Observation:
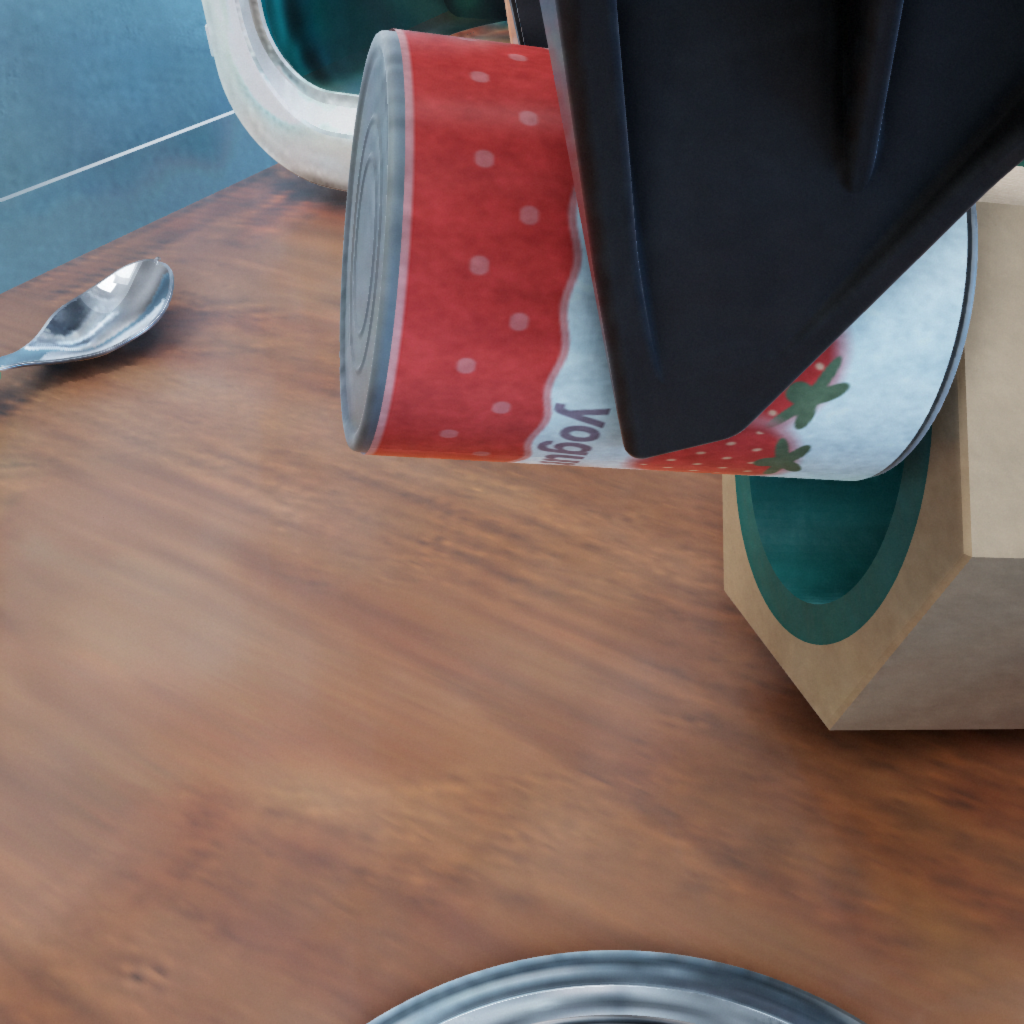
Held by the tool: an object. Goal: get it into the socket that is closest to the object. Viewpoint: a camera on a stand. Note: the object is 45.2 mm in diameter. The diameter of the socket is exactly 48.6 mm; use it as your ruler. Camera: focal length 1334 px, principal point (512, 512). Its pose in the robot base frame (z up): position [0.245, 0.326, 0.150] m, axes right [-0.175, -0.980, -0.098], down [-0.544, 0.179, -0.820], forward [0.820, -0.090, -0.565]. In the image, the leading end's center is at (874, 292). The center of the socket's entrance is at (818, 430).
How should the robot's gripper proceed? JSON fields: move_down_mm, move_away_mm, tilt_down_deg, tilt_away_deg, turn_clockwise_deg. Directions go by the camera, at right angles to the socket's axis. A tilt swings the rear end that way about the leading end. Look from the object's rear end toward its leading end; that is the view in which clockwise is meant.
{"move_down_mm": 18.0, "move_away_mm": 24.7, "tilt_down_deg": 1, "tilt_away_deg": 0, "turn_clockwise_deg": 0}
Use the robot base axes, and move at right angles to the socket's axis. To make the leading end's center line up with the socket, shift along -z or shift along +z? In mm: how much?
26 mm -z
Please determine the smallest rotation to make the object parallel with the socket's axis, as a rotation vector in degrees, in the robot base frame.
[-1, 0, 1]
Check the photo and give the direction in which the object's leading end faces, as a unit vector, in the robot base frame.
[-0.01, -0.97, -0.26]
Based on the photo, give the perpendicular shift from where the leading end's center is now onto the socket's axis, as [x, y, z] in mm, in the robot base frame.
[14.6, 6.7, -26.0]
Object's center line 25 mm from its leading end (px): (675, 274)
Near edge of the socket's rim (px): (906, 444)
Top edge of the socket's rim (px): (833, 253)
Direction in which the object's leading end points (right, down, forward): [0.97, 0.05, 0.22]
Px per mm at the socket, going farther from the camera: 3.2
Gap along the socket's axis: 6 mm
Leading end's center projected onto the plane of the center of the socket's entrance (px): (922, 296)
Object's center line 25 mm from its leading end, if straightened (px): (676, 277)
